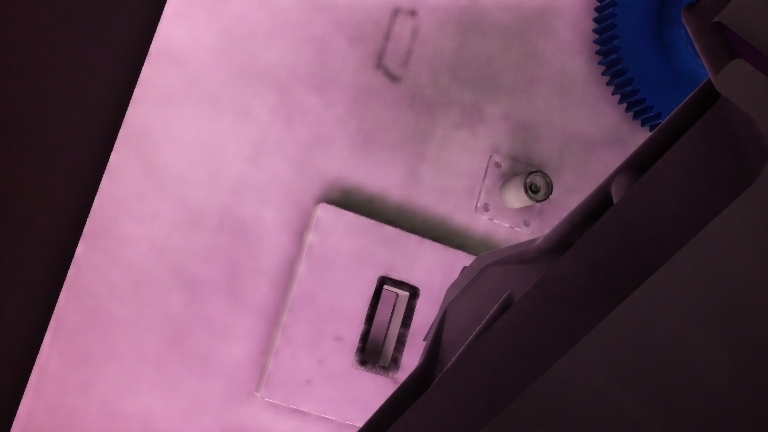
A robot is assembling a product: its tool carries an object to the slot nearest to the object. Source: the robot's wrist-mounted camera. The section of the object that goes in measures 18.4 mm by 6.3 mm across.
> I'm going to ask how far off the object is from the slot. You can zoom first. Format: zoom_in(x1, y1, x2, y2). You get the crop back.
zoom_in(320, 210, 520, 410)
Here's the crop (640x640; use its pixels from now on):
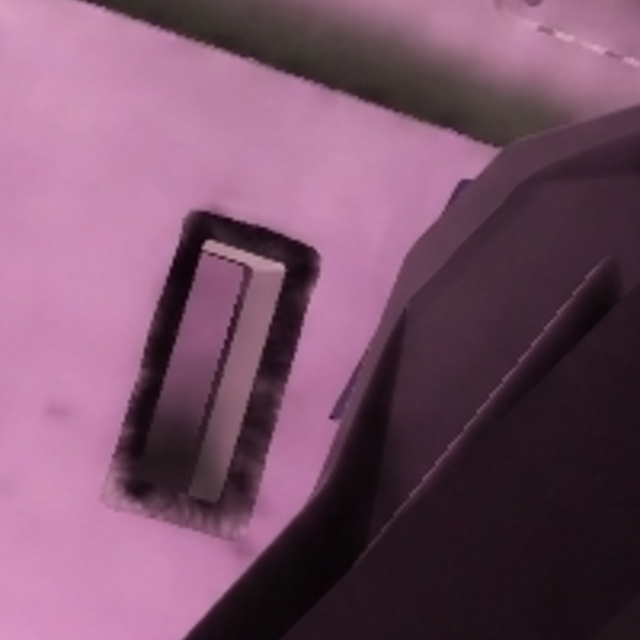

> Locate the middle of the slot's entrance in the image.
[213, 370]

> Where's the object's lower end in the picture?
[433, 321]

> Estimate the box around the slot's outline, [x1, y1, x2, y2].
[133, 235, 291, 506]

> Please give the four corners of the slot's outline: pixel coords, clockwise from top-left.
[205, 235], [291, 264], [222, 506], [133, 479]

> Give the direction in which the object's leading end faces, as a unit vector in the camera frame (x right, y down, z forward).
[-0.27, 0.07, 0.96]

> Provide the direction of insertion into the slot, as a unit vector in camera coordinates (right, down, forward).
[-0.31, 0.09, 0.95]

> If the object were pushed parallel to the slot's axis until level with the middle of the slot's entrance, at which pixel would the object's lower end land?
[268, 318]

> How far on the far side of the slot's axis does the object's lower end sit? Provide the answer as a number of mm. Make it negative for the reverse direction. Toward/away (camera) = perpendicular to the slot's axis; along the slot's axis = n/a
+4

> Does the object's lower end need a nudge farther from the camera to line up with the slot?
no

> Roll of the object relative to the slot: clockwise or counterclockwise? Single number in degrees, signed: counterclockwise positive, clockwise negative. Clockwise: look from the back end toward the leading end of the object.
-13

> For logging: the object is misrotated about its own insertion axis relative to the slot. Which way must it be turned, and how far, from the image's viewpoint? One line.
counterclockwise 13 degrees

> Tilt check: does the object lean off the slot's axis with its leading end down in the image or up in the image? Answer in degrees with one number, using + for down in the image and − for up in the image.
-2
